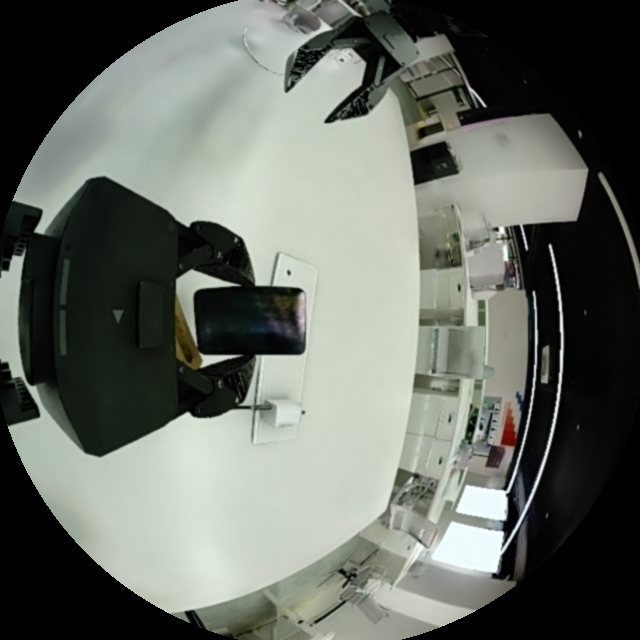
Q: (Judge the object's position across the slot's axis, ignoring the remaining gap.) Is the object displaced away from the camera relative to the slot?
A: Yes

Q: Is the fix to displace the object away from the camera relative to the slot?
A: No

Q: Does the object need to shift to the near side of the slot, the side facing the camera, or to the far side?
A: near

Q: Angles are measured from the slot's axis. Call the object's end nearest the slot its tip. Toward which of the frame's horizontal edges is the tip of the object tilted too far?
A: Toward the top edge

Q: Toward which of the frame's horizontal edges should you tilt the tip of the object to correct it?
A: Toward the bottom edge

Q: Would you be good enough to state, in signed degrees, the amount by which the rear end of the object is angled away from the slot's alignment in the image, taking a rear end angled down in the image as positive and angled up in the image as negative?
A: +19°

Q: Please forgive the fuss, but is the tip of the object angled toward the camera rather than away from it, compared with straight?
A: No
